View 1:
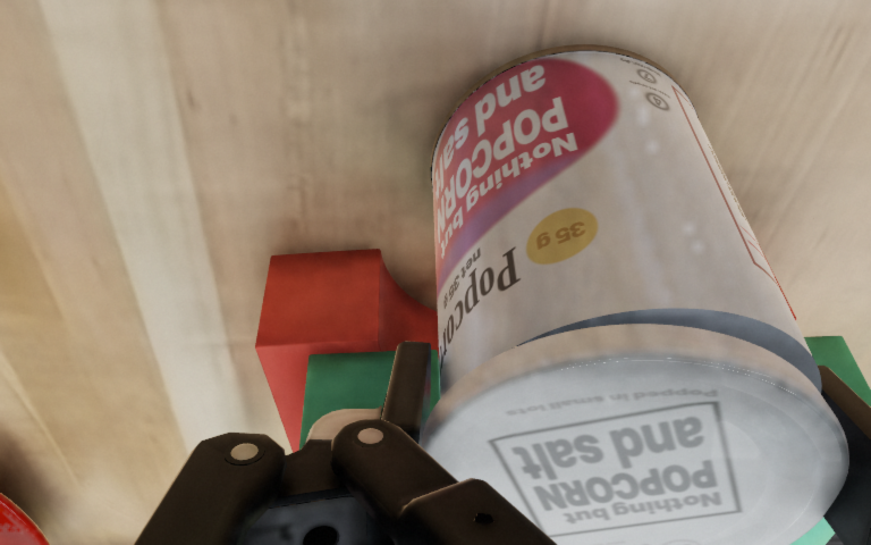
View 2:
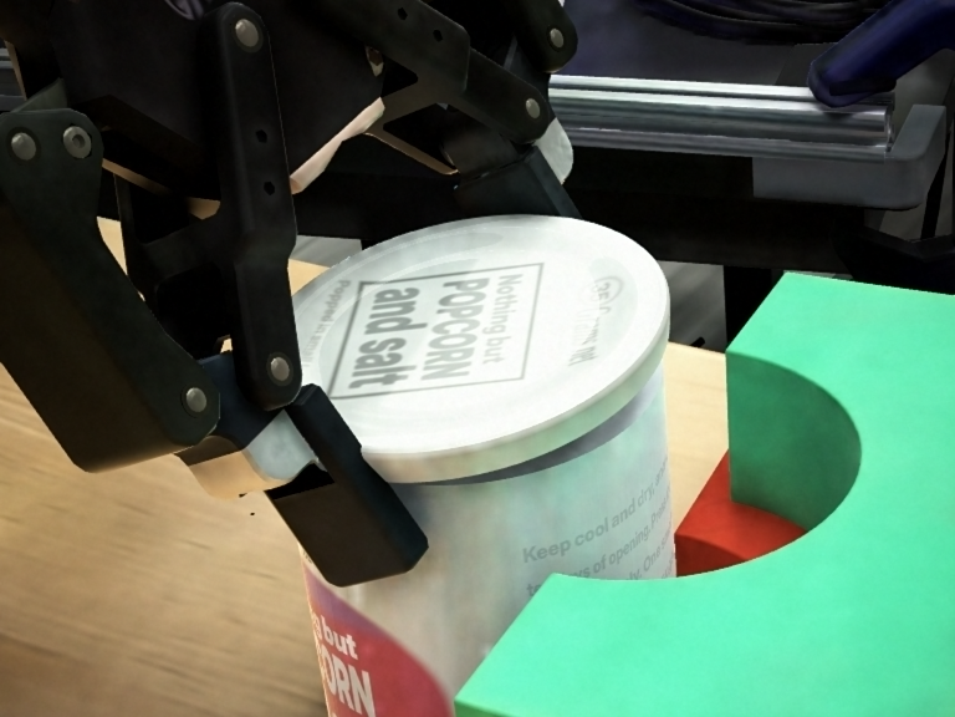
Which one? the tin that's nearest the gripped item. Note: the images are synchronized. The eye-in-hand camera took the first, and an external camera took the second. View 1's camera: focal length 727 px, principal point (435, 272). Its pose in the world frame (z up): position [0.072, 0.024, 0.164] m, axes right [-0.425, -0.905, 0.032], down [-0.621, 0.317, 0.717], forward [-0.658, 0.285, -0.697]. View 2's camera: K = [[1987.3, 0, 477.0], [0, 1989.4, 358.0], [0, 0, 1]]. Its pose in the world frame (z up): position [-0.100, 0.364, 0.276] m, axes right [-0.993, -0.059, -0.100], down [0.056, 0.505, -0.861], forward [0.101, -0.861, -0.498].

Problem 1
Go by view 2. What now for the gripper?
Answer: Tilt the gripped item's tail end 6 degrees right and 2 degrees to the far side, pivoting on its leading end. Move the gripped item 0.3 cm to the far side. Then slide it straight on.
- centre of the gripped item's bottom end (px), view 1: (617, 461)
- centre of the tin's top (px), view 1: (626, 430)
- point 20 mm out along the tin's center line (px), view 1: (650, 525)
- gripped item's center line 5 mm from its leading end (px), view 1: (620, 483)
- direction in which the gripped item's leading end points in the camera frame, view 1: [0.06, -0.67, 0.74]
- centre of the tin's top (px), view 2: (467, 373)
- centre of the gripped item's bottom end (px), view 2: (463, 355)
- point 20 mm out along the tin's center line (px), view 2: (456, 280)
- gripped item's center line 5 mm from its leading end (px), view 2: (458, 332)
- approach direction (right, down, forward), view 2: [0.10, 0.86, 0.50]
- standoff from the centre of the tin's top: 0.6 cm
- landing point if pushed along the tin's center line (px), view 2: (466, 382)
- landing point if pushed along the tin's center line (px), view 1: (611, 434)
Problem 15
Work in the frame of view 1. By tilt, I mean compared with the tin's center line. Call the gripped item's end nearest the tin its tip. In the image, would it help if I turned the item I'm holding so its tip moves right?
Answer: No
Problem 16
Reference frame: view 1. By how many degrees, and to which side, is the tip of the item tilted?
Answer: 4° to the right
